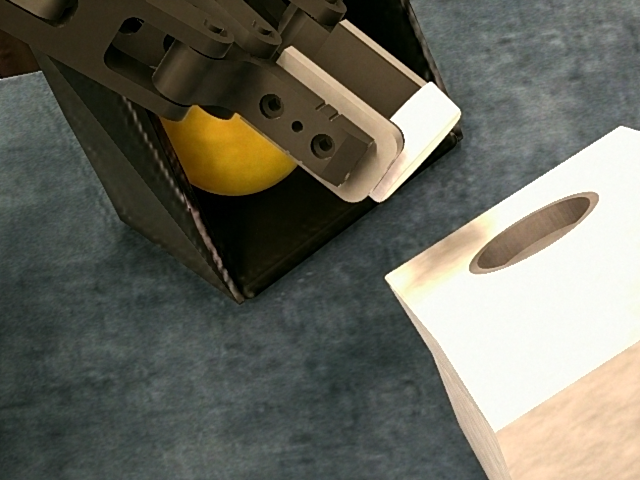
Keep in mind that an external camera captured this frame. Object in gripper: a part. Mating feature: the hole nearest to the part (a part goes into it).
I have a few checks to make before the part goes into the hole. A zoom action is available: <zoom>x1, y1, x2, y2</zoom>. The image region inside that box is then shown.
<zoom>310, 70, 630, 390</zoom>
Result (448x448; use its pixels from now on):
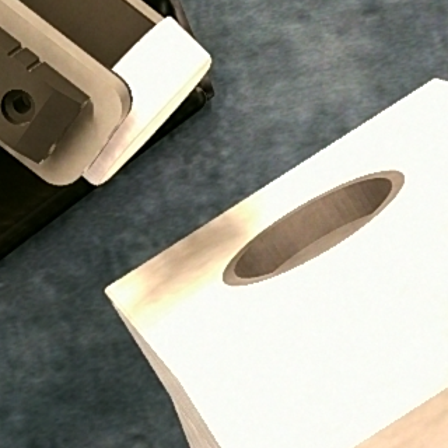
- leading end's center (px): (155, 124)
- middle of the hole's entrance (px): (312, 227)
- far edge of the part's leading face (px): (163, 123)
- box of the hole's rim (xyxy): [234, 177, 392, 278]
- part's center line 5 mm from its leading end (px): (135, 106)
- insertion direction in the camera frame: [0.53, 0.83, 0.19]
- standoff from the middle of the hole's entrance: 30.2 mm
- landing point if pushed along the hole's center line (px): (239, 260)
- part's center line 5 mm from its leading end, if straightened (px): (141, 101)
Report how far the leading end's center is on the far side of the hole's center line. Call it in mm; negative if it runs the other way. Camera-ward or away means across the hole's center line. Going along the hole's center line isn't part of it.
6.9
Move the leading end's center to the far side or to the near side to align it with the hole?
near side
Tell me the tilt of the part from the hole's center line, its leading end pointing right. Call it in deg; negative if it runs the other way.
16
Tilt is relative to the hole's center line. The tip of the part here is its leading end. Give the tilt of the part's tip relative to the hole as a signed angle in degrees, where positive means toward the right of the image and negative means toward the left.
+16°
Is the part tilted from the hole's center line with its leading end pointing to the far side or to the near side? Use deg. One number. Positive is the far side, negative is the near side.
-13
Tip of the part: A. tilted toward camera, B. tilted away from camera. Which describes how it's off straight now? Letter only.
A
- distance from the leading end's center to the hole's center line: 16.2 mm
